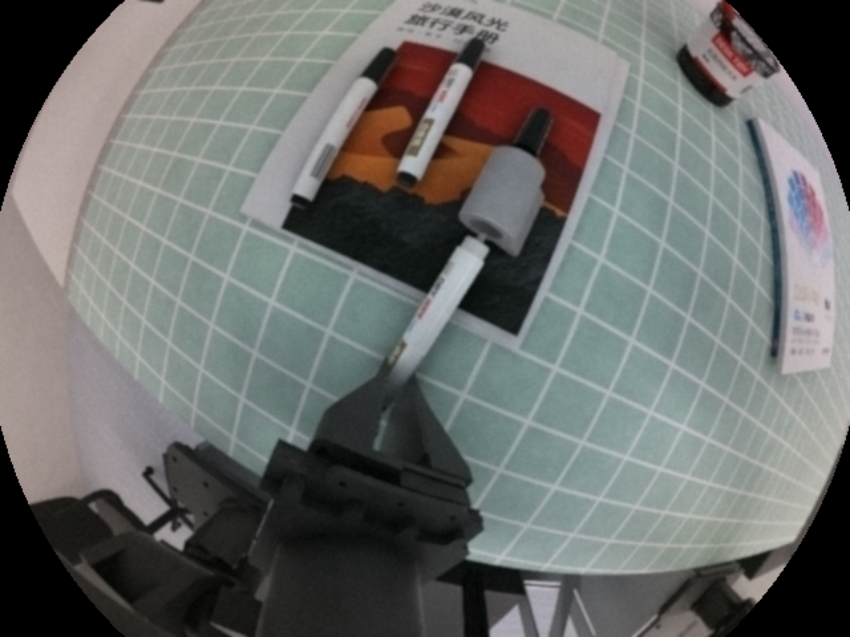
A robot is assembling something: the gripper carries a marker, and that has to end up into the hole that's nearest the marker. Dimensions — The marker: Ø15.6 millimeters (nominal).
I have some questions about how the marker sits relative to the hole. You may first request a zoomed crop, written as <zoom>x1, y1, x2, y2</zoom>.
<zoom>410, 190, 560, 340</zoom>
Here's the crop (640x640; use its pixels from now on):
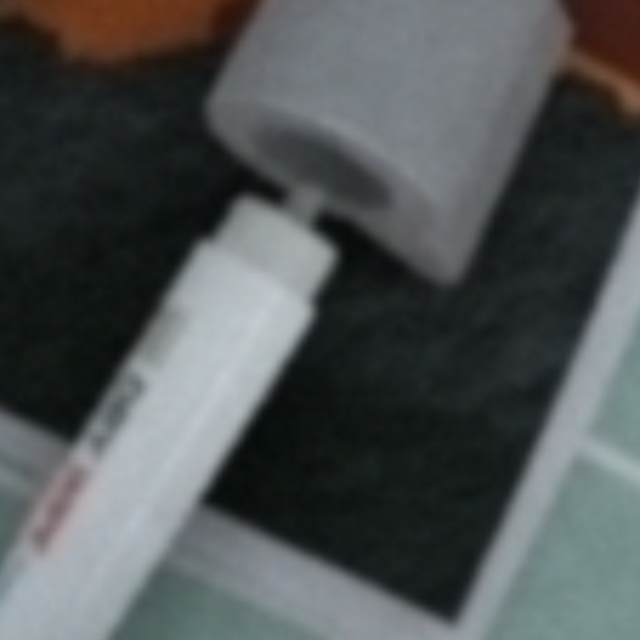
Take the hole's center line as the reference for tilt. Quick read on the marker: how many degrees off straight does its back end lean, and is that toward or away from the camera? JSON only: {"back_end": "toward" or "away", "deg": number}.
{"back_end": "away", "deg": 8}
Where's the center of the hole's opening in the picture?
(322, 168)
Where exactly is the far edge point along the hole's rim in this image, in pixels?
(312, 188)
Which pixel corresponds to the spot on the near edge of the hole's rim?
(333, 147)
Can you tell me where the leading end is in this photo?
(314, 184)
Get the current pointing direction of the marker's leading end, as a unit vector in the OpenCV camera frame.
[0.51, -0.83, -0.21]
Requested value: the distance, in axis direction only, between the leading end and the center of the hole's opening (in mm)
2.0 mm
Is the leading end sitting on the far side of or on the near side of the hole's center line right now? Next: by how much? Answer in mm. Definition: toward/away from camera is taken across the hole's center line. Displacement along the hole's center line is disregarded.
Can't tell exactly from this view: somewhere between 1.0 mm to the near side and 9.0 mm to the far side. A closer look or another angle would help.
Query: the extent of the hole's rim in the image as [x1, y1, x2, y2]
[250, 126, 395, 209]
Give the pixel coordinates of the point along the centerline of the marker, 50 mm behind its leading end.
(100, 529)
